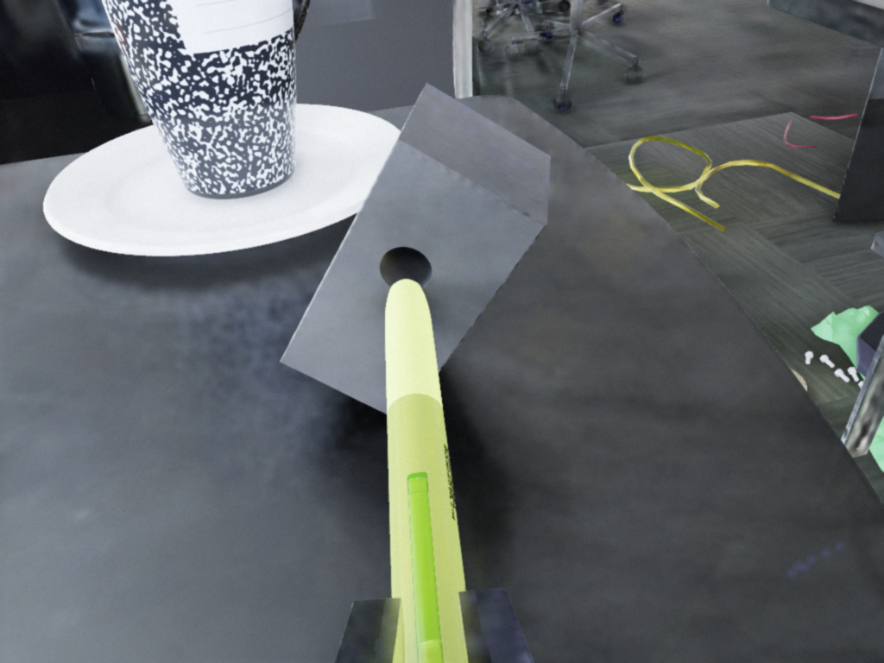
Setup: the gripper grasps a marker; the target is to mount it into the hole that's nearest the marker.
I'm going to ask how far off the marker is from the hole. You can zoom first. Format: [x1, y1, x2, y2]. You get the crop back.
[290, 190, 500, 400]
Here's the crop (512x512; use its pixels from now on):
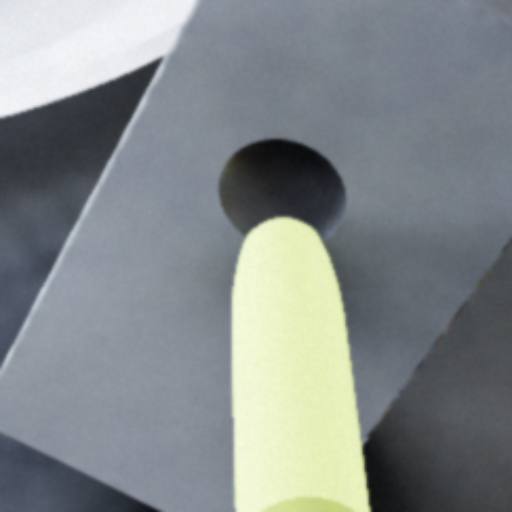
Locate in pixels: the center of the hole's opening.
(282, 196)
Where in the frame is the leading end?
(282, 247)
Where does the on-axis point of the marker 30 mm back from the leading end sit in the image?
(294, 407)
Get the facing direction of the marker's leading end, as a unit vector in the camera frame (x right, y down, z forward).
[-0.08, -0.58, 0.81]
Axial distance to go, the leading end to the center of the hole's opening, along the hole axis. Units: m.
0.0021 m
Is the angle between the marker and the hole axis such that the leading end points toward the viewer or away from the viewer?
away
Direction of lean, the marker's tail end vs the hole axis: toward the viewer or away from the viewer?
toward
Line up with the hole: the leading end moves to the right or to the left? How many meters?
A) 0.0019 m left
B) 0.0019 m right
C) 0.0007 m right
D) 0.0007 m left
A
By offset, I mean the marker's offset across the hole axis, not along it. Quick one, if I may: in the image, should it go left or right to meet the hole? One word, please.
left
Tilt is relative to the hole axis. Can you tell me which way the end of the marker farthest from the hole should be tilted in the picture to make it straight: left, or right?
Left
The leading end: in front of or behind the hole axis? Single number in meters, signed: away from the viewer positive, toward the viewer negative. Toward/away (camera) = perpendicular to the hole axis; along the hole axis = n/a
0.0052
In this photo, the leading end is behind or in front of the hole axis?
behind
